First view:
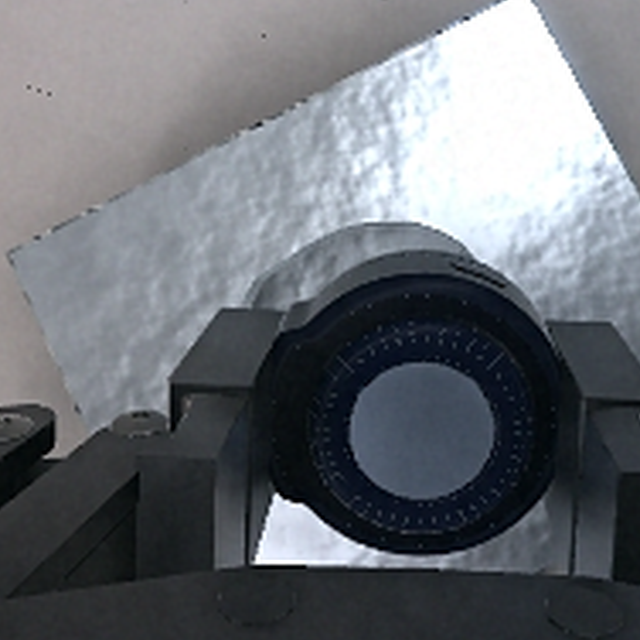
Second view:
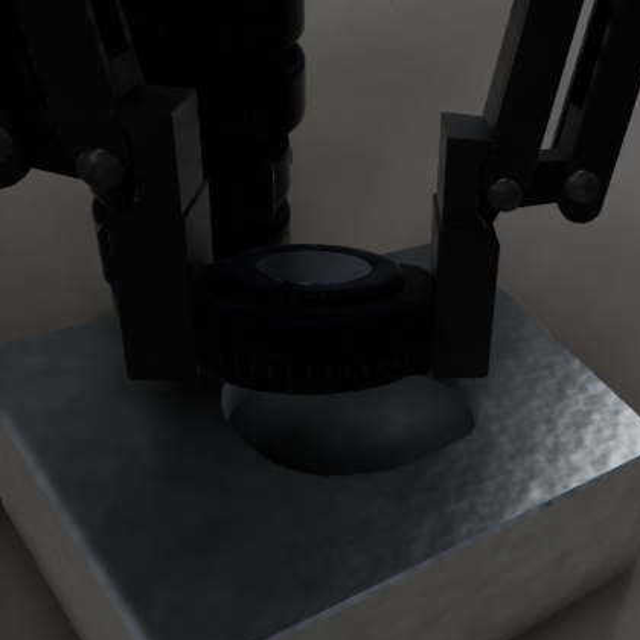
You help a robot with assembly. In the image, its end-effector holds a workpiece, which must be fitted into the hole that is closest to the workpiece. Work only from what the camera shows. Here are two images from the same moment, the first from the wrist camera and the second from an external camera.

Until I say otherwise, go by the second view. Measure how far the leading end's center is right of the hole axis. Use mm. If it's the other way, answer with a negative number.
-4.5

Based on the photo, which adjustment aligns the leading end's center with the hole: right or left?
right

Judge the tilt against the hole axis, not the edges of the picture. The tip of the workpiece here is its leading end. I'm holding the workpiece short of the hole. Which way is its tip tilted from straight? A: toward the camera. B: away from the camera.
A

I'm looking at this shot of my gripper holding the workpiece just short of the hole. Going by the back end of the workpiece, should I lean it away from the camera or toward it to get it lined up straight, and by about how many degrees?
Toward the camera, 17.1°
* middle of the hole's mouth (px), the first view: (375, 359)
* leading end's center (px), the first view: (412, 379)
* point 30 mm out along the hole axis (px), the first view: (354, 391)
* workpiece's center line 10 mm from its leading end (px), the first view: (412, 421)
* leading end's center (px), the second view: (324, 351)
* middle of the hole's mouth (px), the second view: (358, 392)
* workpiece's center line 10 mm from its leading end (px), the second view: (323, 281)
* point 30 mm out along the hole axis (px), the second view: (364, 213)
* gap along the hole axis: 6.4 mm
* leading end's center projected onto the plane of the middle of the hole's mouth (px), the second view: (323, 386)
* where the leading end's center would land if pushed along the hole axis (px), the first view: (413, 373)

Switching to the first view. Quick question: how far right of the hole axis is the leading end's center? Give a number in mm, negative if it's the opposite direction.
4.4

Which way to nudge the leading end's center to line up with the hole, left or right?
left
